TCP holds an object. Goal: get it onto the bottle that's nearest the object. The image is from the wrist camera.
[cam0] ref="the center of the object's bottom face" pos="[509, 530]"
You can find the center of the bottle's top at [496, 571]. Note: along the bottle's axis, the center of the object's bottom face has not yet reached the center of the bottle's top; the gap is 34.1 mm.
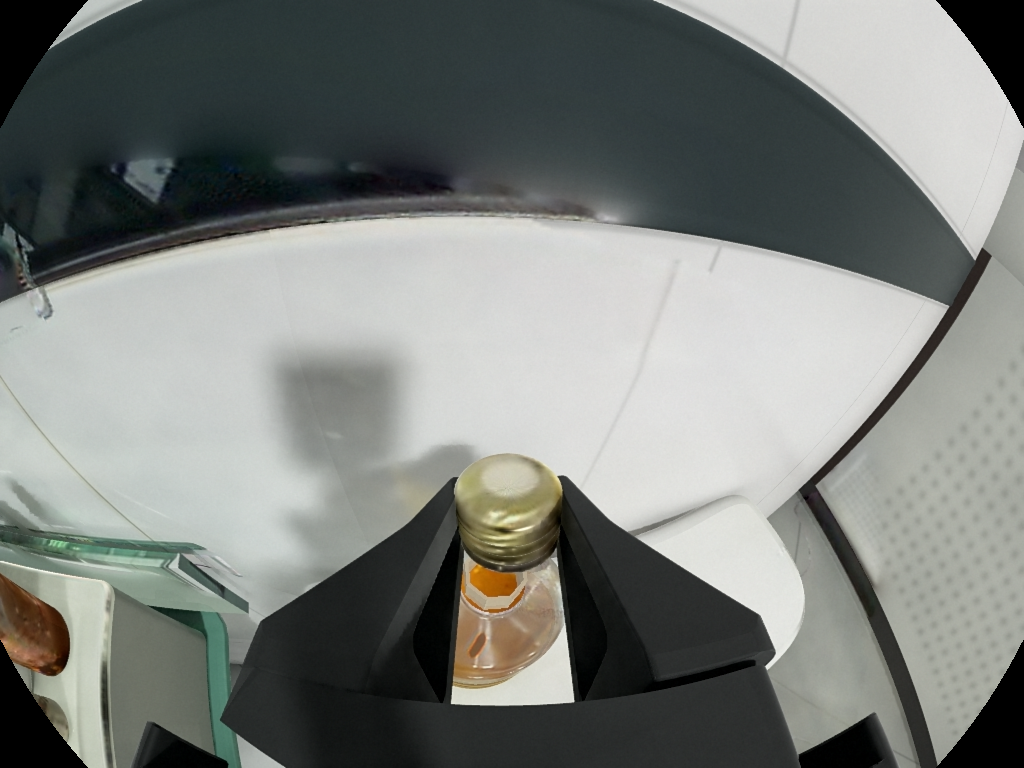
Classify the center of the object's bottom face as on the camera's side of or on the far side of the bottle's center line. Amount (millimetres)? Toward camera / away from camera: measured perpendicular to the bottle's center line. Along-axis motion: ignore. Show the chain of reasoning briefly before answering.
Lower end at [509, 530], bottle at [496, 571]
Gap along the axis ≈ 34.1 mm
Pushed straight on, it lands at [497, 567]
Its miss has a component of 4.3 px away from the camera
Scale that way ≈ 2.54 px/mm
Offset = 4.3 / 2.54 = 1.7 mm
Final answer: 1.7 mm to the far side
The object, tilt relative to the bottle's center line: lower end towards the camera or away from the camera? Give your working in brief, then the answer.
Lower end at [509, 530]
10 mm back along its center line: [509, 509]
If it were straight, that would be at [514, 515]
The difference has a component of 4.8 px away from the camera
At about 3.27 px/mm, that's 4.8 / 3.27 = 1.5 mm
Its top leans asin(1.5 / 10) = 9° that way, so its lower end points towards the camera
Final answer: towards
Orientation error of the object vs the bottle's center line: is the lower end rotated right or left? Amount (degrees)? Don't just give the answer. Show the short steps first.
Lower end at [509, 530]
10 mm back along its center line: [509, 509]
If it were straight, that would be at [514, 515]
The difference has a component of 6.4 px left
At about 3.75 px/mm, that's 6.4 / 3.75 = 1.7 mm
Its top leans asin(1.7 / 10) = 10° that way, so its lower end points right
Final answer: 10 degrees right
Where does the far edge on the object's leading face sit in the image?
[522, 494]
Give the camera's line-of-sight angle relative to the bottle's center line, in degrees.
19
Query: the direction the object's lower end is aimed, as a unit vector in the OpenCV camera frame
[-0.01, 0.83, 0.55]
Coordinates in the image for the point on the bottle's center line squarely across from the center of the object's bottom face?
[508, 535]
